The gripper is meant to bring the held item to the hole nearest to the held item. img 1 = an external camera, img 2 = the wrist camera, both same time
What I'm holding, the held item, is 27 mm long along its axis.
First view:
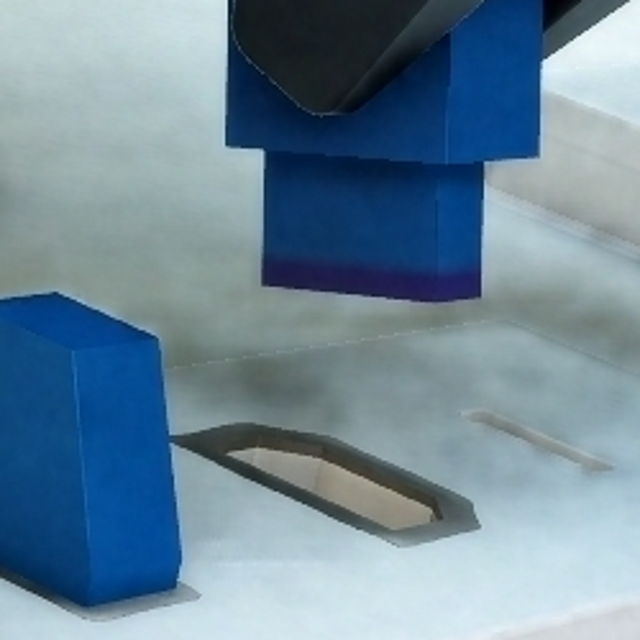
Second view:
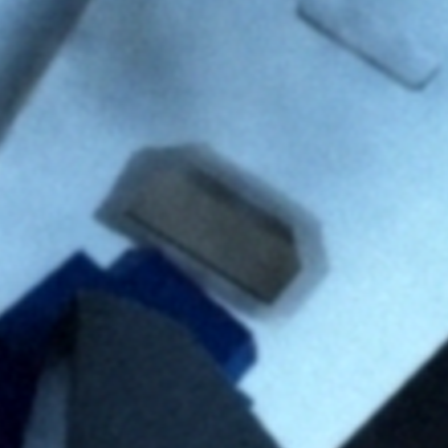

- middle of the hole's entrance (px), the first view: (339, 479)
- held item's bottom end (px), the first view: (378, 290)
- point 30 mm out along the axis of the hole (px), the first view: (424, 105)
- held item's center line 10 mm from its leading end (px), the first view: (381, 158)
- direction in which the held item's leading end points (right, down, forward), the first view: [-0.03, 0.99, 0.10]
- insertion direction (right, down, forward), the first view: [-0.22, 0.94, 0.25]
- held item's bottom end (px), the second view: (183, 315)
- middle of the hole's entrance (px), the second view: (220, 230)
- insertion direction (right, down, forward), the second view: [0.31, -0.57, 0.76]
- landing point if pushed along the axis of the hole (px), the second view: (217, 229)
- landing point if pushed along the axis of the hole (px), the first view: (335, 478)
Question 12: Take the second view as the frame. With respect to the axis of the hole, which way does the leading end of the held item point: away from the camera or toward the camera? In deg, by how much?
away, 4°
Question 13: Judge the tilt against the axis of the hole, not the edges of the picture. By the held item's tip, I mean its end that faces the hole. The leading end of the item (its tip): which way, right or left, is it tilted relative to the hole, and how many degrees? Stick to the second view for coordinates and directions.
Right, 14°
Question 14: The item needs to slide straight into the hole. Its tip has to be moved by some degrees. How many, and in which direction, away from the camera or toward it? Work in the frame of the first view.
9 degrees, away from the camera.
